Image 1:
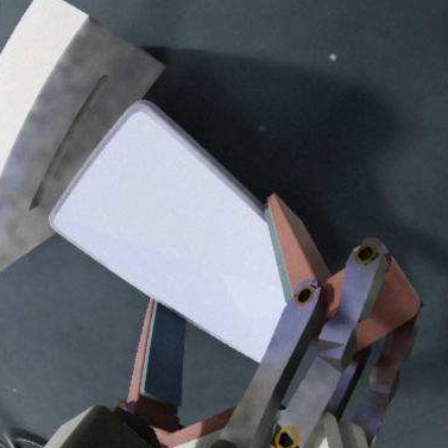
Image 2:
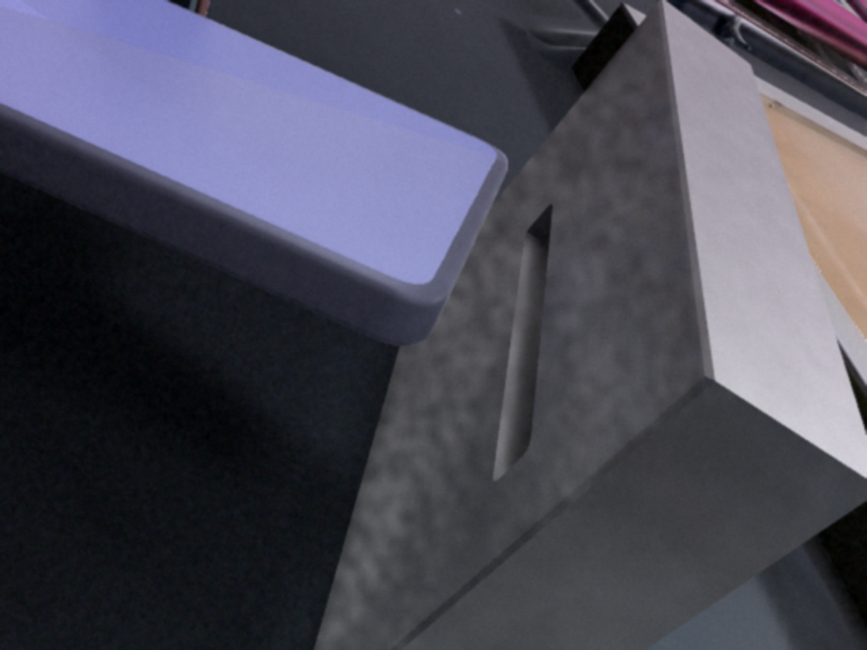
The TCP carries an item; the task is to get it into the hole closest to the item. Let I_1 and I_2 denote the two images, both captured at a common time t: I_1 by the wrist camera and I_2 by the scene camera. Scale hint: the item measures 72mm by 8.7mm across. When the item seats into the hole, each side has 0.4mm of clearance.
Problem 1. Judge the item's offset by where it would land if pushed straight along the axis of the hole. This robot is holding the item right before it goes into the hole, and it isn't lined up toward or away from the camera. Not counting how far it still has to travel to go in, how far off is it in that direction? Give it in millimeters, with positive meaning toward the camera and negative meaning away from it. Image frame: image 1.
+11.5 mm
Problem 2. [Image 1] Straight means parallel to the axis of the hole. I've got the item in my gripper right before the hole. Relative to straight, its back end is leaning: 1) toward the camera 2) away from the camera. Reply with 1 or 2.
2
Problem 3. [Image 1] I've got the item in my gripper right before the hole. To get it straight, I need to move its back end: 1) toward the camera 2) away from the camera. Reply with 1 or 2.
1
